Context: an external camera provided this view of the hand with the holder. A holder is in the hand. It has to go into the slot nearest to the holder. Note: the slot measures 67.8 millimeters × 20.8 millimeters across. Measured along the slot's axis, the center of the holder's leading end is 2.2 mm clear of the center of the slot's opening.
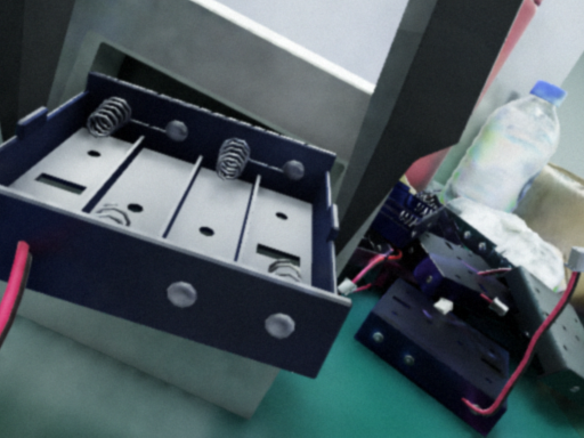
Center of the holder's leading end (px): (207, 139)
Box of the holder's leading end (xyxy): [80, 68, 336, 205]
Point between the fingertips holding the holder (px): (169, 225)
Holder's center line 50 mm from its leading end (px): (148, 248)
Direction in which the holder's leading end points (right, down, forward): [0.08, -0.39, 0.92]
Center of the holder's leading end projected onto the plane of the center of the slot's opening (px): (208, 137)
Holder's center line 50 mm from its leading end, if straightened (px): (155, 213)
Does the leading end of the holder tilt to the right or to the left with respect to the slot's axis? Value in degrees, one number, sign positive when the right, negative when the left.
+2
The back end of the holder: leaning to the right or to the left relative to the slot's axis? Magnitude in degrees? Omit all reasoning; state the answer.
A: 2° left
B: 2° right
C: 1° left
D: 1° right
A
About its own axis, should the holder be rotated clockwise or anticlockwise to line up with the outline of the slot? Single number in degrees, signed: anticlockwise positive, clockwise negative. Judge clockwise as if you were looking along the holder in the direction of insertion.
-8
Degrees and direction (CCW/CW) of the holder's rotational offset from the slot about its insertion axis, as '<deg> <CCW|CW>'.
8 CCW
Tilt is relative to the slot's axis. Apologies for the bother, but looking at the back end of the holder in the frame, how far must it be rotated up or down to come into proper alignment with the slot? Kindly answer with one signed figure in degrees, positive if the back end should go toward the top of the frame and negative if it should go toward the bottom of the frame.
+7°
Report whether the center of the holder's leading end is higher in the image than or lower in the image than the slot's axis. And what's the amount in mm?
Higher, 0.9 mm
